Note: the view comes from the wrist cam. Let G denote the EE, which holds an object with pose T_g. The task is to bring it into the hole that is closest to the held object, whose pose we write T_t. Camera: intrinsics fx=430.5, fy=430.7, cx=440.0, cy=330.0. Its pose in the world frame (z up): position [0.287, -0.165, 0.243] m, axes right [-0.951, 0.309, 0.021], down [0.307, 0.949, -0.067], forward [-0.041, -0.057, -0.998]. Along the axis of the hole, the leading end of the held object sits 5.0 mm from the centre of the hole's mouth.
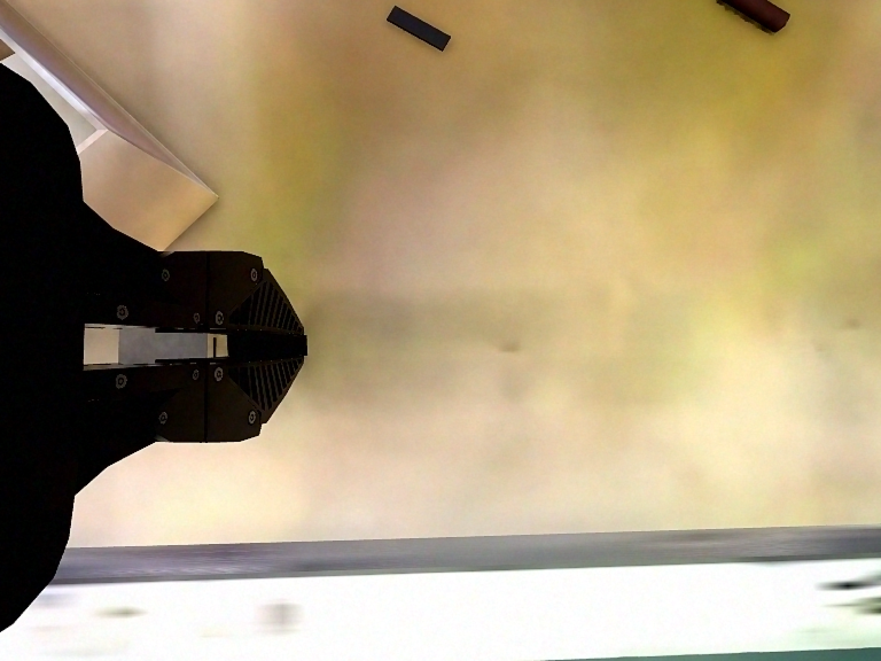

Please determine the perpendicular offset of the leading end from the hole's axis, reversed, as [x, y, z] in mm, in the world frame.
[0.8, 2.5, 2.3]
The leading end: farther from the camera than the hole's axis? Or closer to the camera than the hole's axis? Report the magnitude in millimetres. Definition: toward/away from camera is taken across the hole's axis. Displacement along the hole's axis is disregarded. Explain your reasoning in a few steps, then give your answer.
Leading end at (227, 345), hole at (214, 351)
Gap along the axis ≈ 5.0 mm
Pushed straight in, it lands at (217, 345)
Its miss has a component of 2.5 px farther from the camera
Scale that way ≈ 1.05 px/mm
Offset = 2.5 / 1.05 = 2.4 mm
=> 2.4 mm farther
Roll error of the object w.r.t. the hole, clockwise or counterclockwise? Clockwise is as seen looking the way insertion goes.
counterclockwise
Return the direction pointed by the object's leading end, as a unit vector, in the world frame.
[0.95, -0.31, -0.01]
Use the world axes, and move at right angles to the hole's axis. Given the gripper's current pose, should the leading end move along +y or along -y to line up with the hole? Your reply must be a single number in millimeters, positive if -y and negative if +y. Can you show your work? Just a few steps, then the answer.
Move down in the image ≈ 2.6 mm, along [0.29, 0.96, -0.04]
Move farther from the camera ≈ -2.4 mm, along [-0.01, -0.03, -1.00]
y: 2.6 × 0.96 + -2.4 × -0.03 = 2.6 mm
=> -2.6
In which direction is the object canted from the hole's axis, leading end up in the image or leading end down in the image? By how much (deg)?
1 degree up
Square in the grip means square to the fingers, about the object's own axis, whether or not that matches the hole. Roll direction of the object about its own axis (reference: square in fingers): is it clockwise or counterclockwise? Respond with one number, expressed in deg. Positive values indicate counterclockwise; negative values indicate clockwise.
9
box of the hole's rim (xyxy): [213, 339, 216, 362]
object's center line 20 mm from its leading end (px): (269, 345)
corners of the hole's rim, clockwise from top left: (213, 339), (216, 339), (215, 362), (213, 362)
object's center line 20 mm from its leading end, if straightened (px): (269, 344)
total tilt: 1 degree
